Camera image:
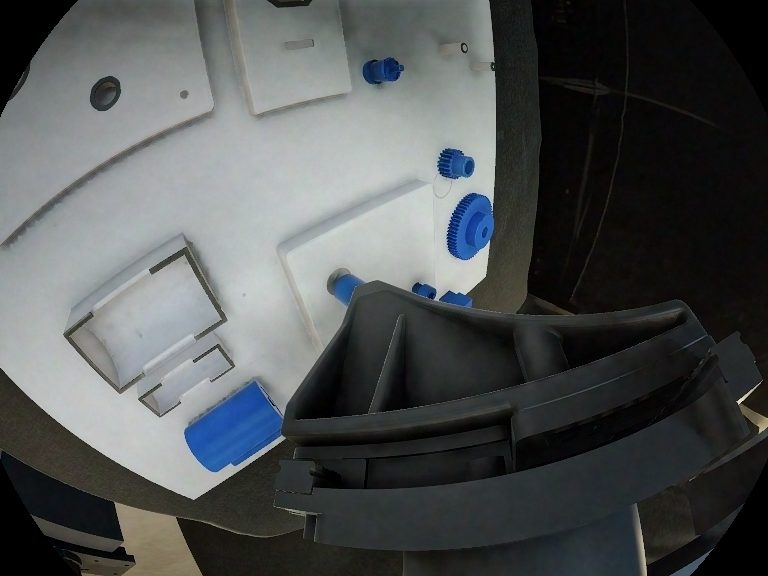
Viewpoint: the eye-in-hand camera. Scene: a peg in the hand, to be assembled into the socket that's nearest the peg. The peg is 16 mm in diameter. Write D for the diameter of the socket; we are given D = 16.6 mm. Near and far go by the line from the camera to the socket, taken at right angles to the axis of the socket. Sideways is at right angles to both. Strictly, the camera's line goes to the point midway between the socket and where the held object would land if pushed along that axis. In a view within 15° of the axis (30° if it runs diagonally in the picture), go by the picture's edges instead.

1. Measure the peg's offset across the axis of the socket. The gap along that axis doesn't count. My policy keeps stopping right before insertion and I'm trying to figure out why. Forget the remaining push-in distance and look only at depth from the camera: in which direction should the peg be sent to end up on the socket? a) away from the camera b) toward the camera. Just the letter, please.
a

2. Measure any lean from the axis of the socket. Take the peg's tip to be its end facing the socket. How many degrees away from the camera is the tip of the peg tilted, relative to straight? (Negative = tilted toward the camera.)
10.8°
